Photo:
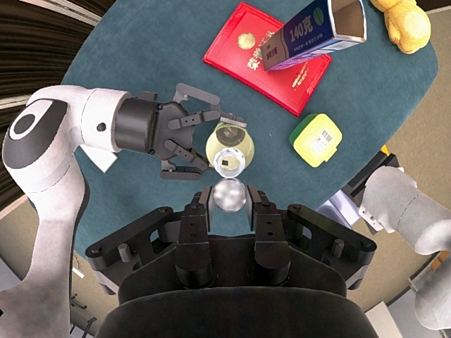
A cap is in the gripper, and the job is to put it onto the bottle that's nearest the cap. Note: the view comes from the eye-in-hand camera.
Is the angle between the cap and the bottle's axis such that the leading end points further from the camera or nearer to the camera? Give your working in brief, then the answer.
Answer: Leading end at (229, 193)
10 mm back along its center line: (229, 195)
If it were straight, that would be at (229, 199)
The difference has a component of 4.1 px nearer to the camera
At about 1.1 px/mm, that's 4.1 / 1.1 = 3.7 mm
Its rear end leans asin(3.7 / 10) = 22° that way, so its leading end points further from the camera
=> further
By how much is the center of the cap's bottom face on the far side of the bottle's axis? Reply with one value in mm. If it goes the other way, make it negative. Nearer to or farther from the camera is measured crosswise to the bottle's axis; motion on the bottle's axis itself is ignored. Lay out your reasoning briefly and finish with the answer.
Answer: Leading end at (229, 193), bottle at (229, 166)
Gap along the axis ≈ 32.2 mm
Pushed straight on, it lands at (229, 178)
Its miss has a component of 12.1 px further from the camera
Scale that way ≈ 0.95 px/mm
Offset = 12.1 / 0.95 = 12.7 mm
=> +12.7
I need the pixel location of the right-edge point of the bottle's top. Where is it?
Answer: (242, 166)
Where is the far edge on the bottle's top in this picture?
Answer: (229, 178)
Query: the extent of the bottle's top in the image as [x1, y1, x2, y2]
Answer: [216, 154, 242, 178]
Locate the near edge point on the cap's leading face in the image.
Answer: (229, 177)
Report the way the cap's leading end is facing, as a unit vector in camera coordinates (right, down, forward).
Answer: [0.02, 0.02, 1.00]
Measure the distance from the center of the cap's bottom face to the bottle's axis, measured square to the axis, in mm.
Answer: 12.7
